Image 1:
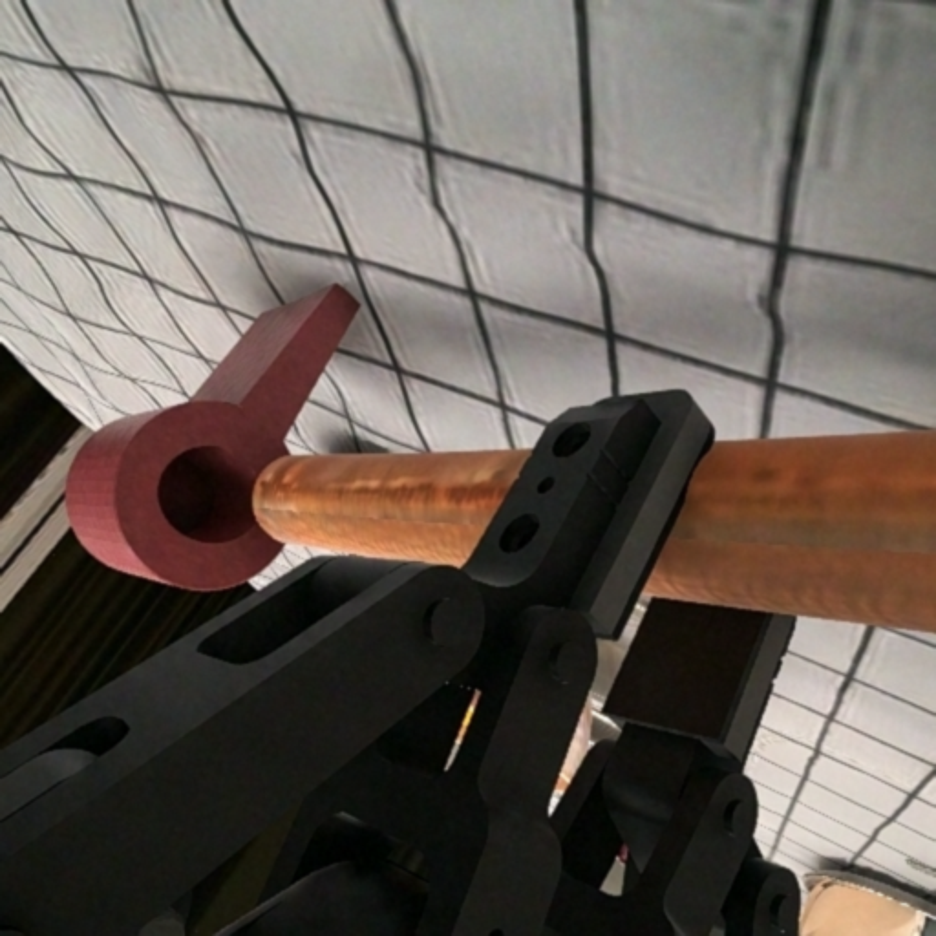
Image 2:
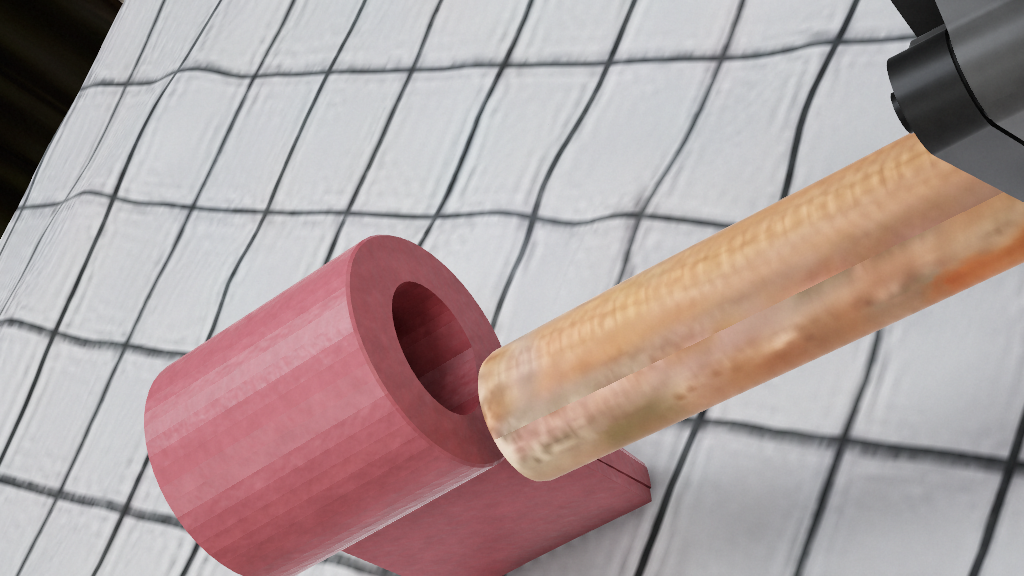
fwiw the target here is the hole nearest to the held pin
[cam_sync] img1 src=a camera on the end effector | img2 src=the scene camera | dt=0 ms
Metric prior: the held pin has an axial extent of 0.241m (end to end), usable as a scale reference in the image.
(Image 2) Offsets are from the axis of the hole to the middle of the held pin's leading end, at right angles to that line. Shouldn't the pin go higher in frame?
Yes
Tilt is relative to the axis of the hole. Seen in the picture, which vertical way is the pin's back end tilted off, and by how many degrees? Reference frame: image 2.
Down, 3°
